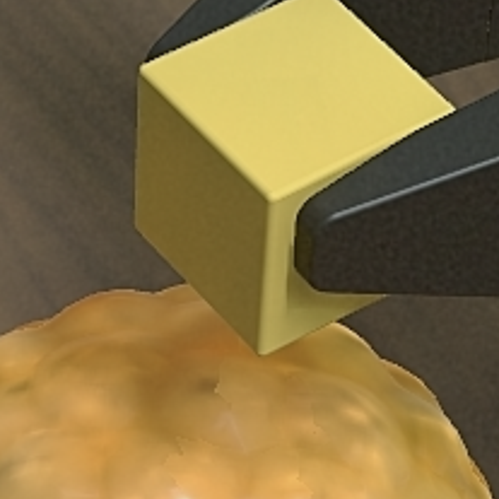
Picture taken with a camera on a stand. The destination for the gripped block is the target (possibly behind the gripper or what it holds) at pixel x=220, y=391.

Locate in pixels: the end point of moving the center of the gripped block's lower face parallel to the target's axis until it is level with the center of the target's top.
[277, 381]

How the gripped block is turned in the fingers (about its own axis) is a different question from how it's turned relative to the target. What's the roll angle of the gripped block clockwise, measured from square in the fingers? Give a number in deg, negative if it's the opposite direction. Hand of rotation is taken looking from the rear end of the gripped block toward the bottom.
-0.5

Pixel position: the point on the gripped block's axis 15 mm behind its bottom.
[292, 152]

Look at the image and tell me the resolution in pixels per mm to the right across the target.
8.7

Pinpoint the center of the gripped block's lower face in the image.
[285, 249]

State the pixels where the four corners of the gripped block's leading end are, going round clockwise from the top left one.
[131, 227], [309, 144], [440, 272], [259, 361]

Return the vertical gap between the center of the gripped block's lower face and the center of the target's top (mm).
22.2

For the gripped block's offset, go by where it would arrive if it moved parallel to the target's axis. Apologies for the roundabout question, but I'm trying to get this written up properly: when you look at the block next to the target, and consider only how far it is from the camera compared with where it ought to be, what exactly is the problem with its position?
It's too far from the camera

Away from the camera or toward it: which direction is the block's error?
Away from the camera.

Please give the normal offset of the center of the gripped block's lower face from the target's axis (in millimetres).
6.9
